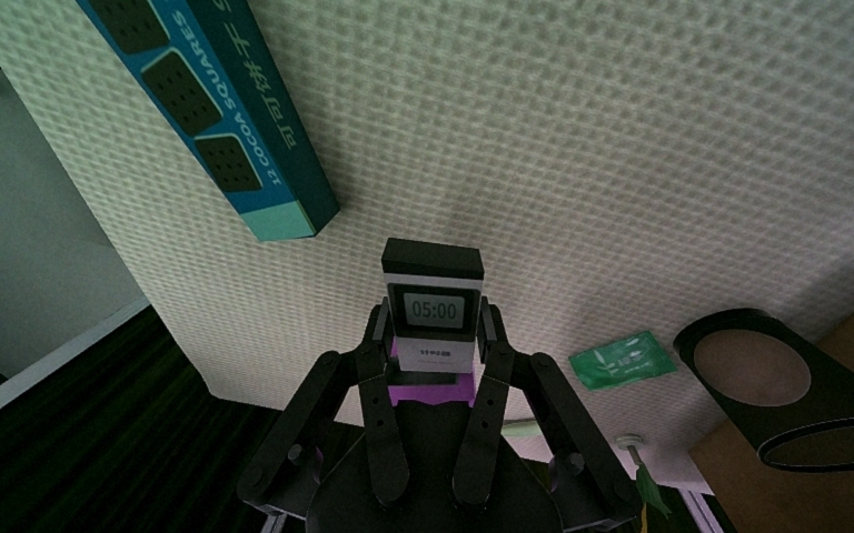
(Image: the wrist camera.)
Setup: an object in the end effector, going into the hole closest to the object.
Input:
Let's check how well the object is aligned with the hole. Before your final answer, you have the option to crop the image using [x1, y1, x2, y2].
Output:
[320, 230, 520, 430]
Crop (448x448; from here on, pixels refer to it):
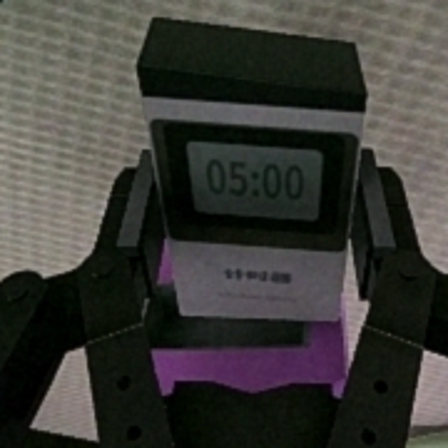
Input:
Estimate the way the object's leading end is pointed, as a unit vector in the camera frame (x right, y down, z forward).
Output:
[0.00, 0.80, 0.60]
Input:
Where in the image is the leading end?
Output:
(259, 290)
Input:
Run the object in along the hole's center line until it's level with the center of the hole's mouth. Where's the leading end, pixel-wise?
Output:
(262, 300)
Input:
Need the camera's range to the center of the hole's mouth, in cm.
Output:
21.6 cm
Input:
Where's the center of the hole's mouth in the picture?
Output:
(221, 312)
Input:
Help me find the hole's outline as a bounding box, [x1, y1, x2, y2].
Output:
[136, 278, 303, 349]
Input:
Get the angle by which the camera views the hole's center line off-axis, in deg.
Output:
36 degrees
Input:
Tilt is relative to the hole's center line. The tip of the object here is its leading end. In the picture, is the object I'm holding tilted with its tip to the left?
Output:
Yes
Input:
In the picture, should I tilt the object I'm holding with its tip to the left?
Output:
No
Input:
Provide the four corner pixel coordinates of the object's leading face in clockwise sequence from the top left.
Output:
(187, 261), (333, 266), (339, 322), (179, 316)
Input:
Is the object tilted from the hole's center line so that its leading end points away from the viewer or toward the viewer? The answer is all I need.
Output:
away
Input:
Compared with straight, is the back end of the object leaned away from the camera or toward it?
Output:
Toward the camera
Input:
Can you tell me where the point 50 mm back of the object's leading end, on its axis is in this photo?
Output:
(263, 194)
